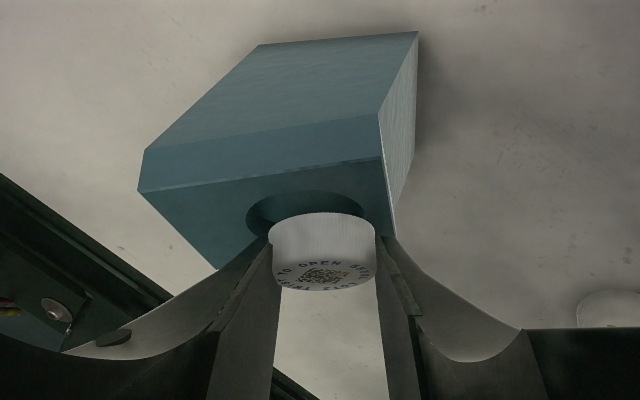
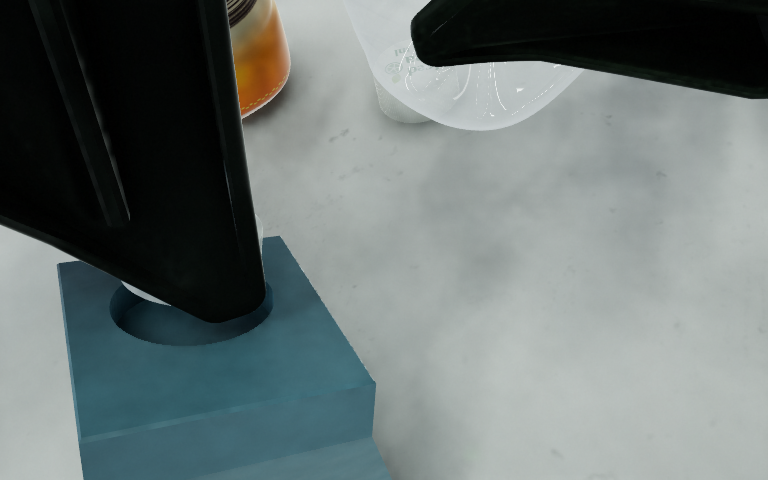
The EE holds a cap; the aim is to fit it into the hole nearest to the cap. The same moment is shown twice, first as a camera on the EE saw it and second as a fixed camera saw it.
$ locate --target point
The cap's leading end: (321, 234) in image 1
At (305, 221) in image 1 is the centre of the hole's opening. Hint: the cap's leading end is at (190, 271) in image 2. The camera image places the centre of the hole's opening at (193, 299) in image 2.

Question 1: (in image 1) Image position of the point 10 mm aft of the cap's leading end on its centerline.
(322, 268)

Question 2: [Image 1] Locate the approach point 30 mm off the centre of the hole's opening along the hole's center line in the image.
(307, 323)

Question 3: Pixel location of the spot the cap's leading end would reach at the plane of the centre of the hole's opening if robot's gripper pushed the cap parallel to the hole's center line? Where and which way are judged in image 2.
(191, 289)

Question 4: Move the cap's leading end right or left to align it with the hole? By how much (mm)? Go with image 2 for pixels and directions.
Right, 0.3 mm

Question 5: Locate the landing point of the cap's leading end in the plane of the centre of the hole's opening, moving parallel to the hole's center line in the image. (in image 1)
(320, 220)

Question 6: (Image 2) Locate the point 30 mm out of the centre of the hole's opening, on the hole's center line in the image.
(187, 171)

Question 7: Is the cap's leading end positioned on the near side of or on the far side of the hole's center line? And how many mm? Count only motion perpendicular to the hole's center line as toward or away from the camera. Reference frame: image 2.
Far side, 4.4 mm

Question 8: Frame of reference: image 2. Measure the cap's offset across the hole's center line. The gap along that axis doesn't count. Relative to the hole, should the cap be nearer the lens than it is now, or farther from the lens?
Nearer

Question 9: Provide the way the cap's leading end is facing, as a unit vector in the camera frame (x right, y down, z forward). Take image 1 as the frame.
[-0.03, -0.90, 0.44]

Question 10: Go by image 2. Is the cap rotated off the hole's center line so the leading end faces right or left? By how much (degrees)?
Left, 4°

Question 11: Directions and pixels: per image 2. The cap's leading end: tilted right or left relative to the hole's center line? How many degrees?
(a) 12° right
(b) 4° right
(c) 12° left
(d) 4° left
d

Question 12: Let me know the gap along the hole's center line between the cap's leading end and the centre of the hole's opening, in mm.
4.7 mm
